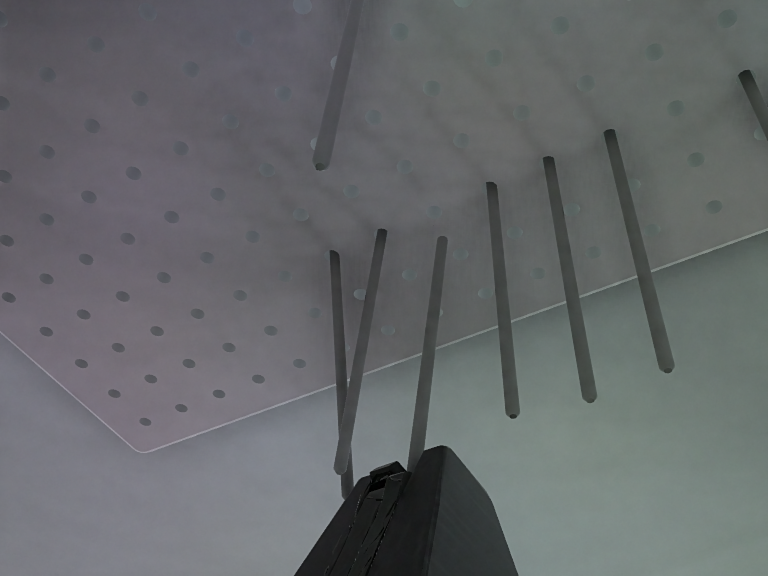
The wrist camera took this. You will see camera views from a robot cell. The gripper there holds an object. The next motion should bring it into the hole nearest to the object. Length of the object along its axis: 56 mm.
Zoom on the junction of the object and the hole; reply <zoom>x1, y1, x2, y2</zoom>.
<zoom>340, 120, 590, 370</zoom>
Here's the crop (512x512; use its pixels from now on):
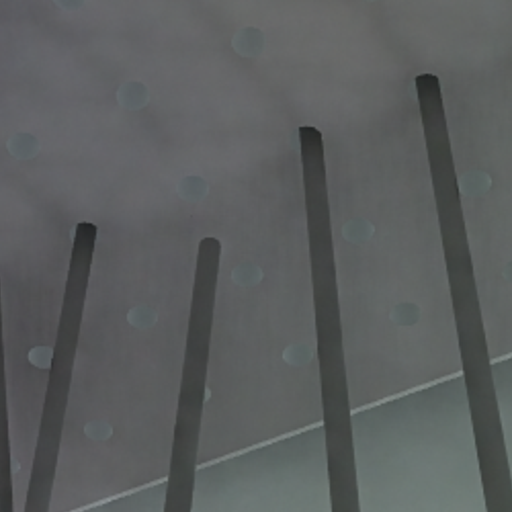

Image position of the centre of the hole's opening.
x=192, y=189

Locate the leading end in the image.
x=210, y=242

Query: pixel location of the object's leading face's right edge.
x=221, y=242

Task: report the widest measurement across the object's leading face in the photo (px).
22 px

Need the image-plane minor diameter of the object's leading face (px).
18 px

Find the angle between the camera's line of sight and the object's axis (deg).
34°

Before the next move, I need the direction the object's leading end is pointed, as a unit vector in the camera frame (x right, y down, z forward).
[0.12, -0.60, 0.79]

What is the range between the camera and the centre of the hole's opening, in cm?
13.8 cm

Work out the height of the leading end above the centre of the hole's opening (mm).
7 mm

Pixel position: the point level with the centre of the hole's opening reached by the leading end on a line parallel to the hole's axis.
x=212, y=189

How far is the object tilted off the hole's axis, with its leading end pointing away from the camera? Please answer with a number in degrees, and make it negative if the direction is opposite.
4

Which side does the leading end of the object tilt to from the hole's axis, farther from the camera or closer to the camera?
Farther

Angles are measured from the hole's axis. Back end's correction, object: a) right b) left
a

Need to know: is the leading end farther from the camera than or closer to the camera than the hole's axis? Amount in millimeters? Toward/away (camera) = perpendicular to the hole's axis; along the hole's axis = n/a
0 mm
